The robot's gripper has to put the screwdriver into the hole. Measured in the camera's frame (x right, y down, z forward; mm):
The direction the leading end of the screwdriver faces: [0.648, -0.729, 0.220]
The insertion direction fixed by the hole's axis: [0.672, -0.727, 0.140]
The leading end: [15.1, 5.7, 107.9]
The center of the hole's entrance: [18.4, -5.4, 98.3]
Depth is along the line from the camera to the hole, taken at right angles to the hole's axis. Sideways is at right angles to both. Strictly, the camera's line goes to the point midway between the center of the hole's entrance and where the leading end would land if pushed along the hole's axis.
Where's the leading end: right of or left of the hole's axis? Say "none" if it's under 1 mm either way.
Right
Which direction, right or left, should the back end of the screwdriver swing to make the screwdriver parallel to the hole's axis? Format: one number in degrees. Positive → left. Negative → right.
2
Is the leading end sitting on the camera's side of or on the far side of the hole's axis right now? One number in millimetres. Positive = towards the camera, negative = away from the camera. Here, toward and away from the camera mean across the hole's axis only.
-12
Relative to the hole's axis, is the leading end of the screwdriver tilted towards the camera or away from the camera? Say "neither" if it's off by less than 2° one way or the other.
Away
